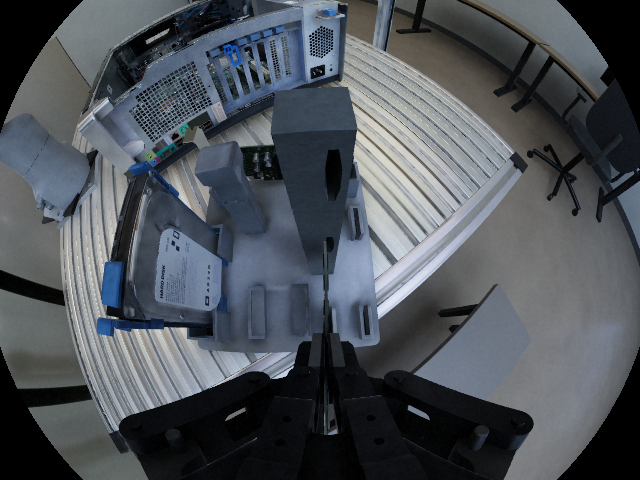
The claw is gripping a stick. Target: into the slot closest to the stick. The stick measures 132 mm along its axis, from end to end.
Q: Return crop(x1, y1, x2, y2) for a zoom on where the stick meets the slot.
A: crop(210, 180, 440, 410)
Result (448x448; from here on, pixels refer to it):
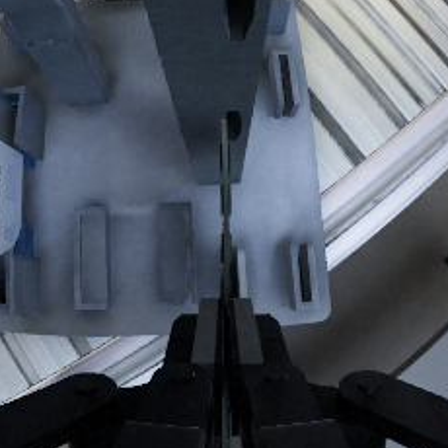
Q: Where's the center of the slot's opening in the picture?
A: (232, 127)
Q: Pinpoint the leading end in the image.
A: (224, 132)
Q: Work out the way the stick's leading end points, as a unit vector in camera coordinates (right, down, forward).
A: [0.00, -0.95, 0.30]
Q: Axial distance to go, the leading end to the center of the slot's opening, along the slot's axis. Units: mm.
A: 3.8 mm
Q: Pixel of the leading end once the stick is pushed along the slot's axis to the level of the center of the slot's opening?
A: (223, 121)
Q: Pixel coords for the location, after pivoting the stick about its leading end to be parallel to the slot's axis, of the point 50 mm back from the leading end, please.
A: (233, 286)
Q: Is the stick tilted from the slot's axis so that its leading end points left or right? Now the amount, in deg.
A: right, 3.0°
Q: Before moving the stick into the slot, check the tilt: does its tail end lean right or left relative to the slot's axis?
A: left
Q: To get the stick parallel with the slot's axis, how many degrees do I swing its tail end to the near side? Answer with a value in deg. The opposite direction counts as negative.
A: 1.9
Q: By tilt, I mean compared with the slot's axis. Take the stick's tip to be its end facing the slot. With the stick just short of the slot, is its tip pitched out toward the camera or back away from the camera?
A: Out toward the camera
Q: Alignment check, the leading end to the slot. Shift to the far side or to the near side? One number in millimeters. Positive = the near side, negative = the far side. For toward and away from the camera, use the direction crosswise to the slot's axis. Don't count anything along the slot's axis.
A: -7.3
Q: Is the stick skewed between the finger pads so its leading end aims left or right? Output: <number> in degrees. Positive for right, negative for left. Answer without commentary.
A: -0.1
